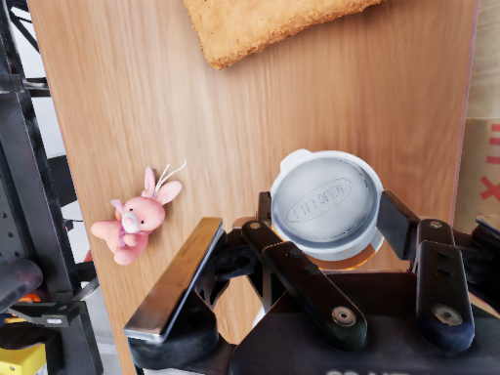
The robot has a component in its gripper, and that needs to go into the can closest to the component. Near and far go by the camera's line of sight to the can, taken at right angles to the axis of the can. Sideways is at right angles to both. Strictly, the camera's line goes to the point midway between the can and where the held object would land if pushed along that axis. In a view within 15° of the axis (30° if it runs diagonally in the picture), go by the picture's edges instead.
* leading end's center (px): x=321, y=200
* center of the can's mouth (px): x=335, y=229
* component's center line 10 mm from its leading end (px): x=325, y=207
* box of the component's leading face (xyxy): [272, 152, 372, 241]
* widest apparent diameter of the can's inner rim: 97 px
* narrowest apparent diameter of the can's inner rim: 85 px
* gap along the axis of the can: 0.87 cm
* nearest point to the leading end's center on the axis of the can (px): x=337, y=234
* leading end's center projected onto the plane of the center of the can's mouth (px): x=320, y=195
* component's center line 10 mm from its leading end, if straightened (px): x=324, y=205
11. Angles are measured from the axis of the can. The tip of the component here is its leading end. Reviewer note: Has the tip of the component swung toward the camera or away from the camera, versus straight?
The tip has swung 8° toward the camera.
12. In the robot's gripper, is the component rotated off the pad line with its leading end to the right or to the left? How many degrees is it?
0°
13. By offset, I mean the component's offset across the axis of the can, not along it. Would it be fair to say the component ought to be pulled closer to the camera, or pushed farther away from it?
pushed
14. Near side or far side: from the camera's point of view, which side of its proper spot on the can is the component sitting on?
Near side
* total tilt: 8°
